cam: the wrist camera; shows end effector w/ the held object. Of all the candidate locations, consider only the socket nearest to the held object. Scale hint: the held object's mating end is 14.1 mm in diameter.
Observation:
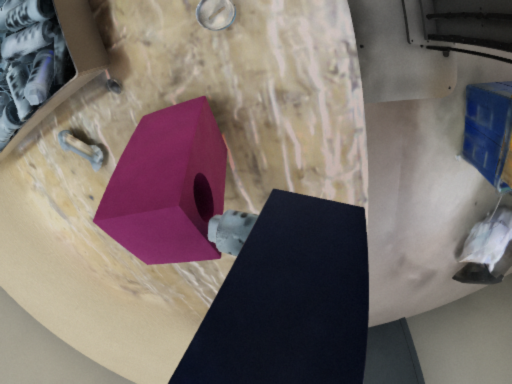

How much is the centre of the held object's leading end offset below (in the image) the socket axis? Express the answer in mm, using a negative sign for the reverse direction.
+10
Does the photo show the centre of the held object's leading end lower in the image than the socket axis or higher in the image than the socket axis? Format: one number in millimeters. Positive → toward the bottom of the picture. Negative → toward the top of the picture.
+10
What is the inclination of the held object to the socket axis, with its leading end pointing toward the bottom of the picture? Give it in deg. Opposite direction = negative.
-20.5
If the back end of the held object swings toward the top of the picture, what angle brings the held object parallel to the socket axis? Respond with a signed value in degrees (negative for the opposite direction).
+20.5
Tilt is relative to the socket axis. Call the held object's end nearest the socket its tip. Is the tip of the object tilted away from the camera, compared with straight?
Yes
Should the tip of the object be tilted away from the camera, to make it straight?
No
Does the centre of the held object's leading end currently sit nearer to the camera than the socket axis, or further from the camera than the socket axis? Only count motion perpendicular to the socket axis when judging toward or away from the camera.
Nearer
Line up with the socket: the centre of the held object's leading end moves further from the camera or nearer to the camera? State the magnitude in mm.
5 mm further
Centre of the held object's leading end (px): (211, 227)
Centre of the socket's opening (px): (204, 197)
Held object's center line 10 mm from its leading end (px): (241, 234)
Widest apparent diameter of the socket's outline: 51 px
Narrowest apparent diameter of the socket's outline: 18 px
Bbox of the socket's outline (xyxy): [193, 172, 213, 222]
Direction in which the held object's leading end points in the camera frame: [-0.96, -0.18, 0.23]
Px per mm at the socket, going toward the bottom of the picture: 2.9
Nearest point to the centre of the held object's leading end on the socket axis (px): (211, 196)
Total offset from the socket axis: 11 mm
